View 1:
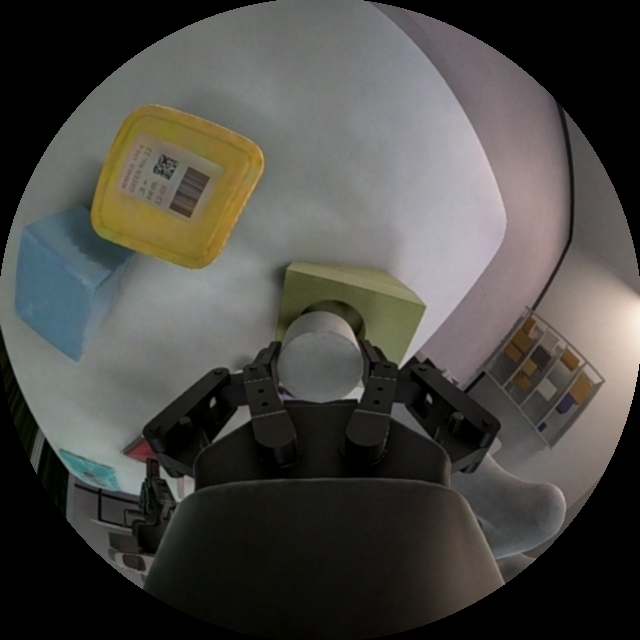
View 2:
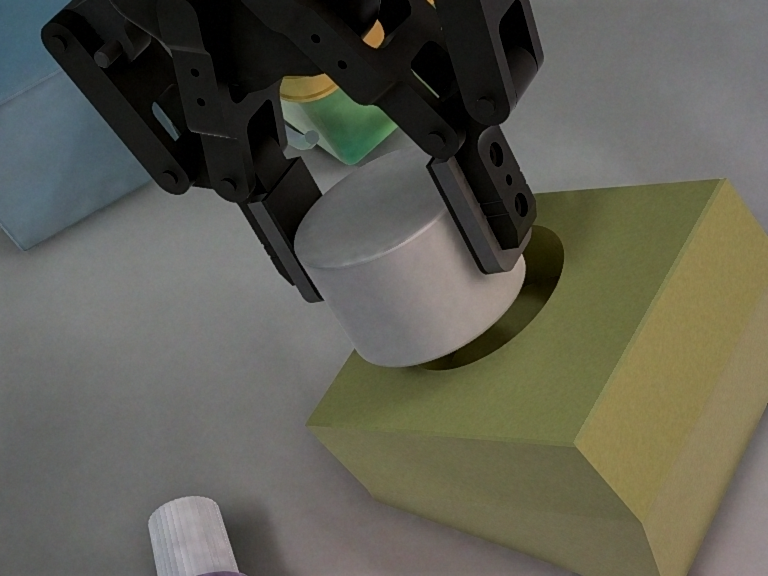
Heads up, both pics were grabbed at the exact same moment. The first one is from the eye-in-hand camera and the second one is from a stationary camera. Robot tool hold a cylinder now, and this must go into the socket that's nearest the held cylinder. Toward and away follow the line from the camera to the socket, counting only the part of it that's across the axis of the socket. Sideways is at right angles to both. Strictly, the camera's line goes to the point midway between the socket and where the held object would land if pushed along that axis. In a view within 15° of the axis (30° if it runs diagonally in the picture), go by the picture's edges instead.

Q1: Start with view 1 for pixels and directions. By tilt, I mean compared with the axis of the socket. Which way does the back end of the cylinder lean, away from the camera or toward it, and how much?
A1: Toward the camera, 7 degrees.
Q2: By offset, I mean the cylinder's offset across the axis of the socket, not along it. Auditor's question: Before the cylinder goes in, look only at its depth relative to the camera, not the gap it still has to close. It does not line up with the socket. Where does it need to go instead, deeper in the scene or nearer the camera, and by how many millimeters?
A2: Nearer the camera, 8 mm
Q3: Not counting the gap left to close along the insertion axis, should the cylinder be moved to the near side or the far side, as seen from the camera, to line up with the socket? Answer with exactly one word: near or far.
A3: near
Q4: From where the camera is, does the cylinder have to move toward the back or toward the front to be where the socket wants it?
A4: front
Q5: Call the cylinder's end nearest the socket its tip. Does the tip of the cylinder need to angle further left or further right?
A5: Further right
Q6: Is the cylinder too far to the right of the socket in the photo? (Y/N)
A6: N
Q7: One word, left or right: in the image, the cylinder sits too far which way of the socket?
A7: left
